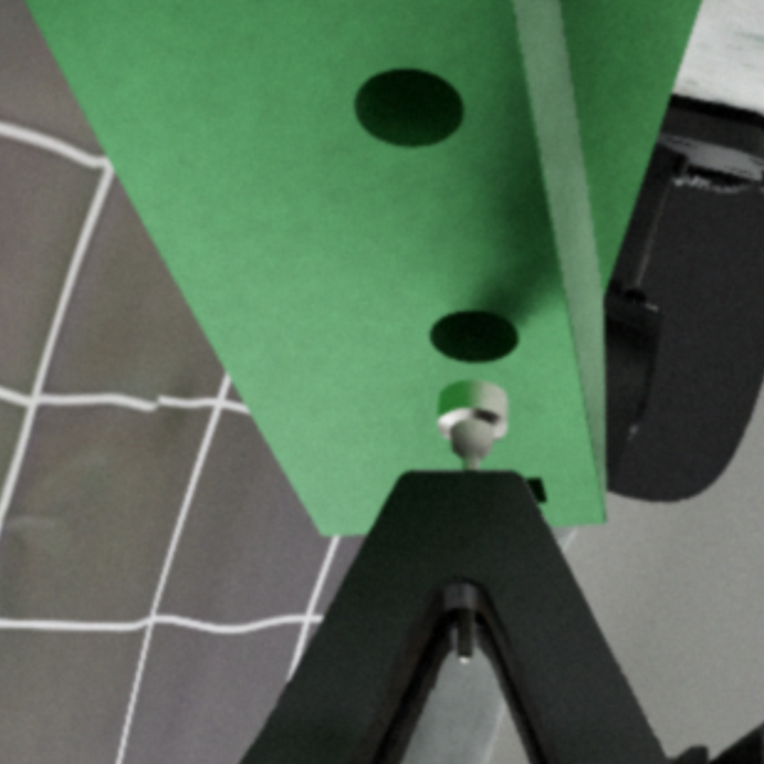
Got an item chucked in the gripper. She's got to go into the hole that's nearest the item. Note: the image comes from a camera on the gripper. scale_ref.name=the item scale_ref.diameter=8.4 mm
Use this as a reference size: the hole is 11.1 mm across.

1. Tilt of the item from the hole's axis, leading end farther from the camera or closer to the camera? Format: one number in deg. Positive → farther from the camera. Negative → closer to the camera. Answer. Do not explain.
0
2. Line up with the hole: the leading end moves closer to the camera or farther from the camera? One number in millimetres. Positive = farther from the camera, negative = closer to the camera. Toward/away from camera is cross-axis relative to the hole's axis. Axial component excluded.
-1.6
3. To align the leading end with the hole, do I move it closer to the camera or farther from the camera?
Closer
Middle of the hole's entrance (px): (474, 337)
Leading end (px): (473, 399)
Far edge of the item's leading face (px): (472, 417)
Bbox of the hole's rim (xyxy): [429, 310, 518, 362]
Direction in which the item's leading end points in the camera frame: [0.00, -0.85, 0.52]
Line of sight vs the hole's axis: 54°
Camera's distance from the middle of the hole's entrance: 15.9 cm
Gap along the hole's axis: 8.2 mm
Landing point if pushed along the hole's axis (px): (476, 344)
